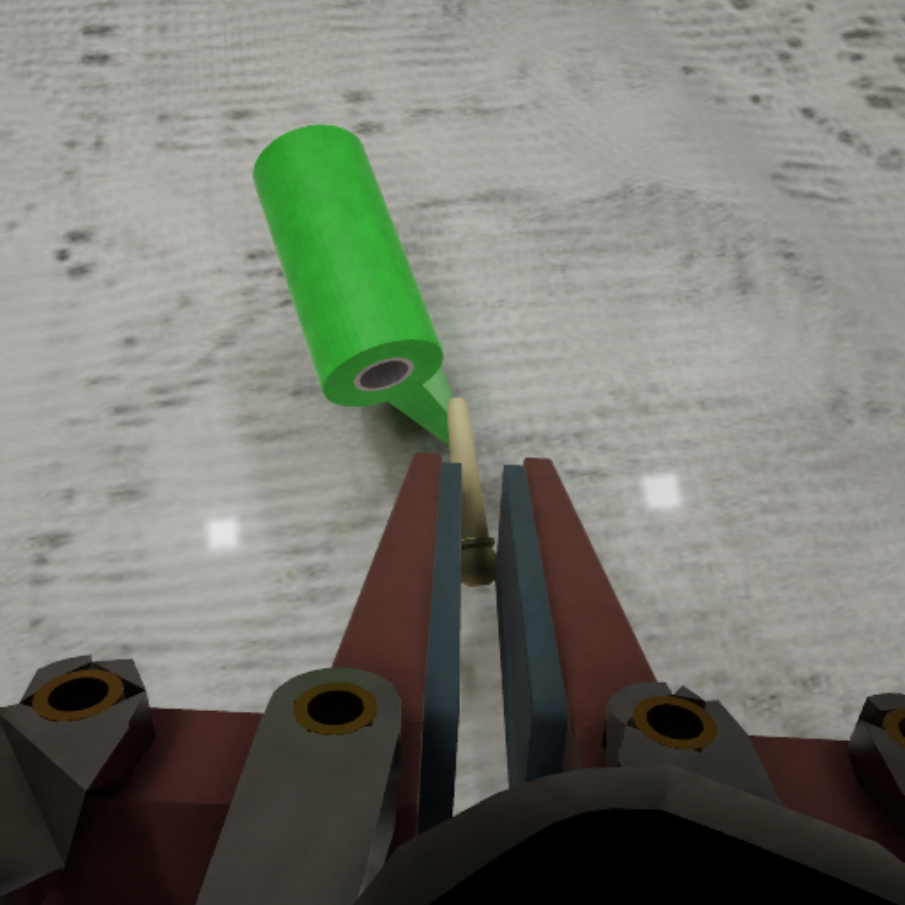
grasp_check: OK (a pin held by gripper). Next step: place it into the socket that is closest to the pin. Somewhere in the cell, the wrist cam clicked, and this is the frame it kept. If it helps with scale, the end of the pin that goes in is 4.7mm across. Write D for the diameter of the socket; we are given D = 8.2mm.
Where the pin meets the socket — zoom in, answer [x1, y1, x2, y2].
[260, 270, 580, 590]
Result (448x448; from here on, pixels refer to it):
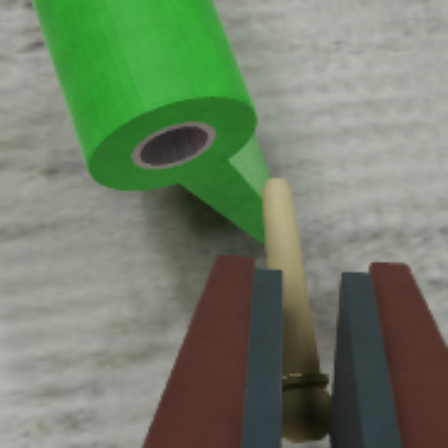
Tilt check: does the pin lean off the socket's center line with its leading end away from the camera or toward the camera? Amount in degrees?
6 deg toward
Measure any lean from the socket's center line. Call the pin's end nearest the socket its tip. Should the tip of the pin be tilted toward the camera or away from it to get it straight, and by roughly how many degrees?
Away from the camera, 6°
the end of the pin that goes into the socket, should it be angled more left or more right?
left
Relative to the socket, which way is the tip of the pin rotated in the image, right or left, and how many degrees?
Right, 13 degrees
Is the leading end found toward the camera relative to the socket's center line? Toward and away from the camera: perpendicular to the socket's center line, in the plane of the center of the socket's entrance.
No
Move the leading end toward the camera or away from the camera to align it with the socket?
Toward
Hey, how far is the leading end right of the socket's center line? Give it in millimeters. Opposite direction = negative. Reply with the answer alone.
+9.4
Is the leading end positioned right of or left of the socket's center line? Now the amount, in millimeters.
9.4 mm right
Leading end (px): (275, 181)
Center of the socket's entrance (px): (174, 146)
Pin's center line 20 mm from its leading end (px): (296, 352)
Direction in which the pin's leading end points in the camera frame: [-0.12, -0.97, 0.23]
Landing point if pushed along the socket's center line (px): (256, 133)
